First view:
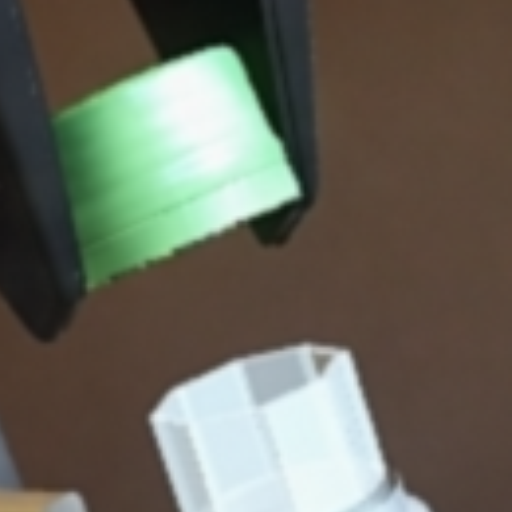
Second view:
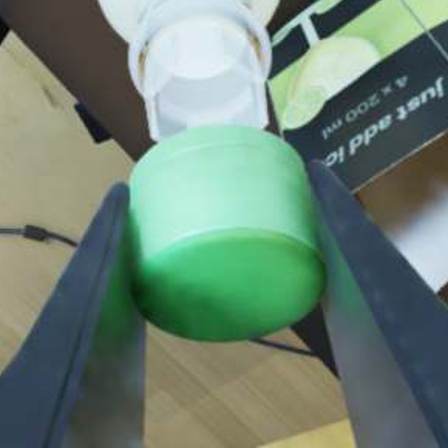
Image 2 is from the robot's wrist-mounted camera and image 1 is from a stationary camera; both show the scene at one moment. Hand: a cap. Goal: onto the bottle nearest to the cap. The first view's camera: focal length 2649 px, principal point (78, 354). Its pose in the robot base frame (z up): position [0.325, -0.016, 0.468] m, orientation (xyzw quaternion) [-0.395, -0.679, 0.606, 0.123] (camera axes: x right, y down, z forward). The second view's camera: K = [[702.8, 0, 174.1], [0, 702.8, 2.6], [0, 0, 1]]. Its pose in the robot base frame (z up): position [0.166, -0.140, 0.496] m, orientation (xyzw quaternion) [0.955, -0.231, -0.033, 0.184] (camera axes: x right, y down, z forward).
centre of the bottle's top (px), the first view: (249, 384)
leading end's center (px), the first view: (183, 247)
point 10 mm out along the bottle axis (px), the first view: (219, 290)
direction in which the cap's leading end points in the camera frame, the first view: [0.40, 0.92, 0.02]
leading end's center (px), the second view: (217, 187)
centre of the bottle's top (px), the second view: (206, 109)
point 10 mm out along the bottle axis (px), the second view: (211, 143)
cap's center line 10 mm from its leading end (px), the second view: (224, 247)
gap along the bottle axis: 14.3 mm
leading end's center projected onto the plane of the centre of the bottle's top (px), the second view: (210, 133)
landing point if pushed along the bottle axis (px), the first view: (226, 380)

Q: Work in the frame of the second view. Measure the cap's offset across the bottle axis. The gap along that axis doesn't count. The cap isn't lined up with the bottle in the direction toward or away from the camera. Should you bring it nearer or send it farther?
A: Nearer

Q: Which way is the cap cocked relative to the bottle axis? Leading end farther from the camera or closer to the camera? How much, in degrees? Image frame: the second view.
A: 14° closer

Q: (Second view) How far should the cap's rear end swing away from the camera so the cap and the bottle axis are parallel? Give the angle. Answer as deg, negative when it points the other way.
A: -14

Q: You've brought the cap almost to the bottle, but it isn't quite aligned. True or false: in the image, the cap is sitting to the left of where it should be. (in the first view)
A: True

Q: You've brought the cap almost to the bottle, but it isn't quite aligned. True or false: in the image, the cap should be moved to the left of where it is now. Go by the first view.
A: False
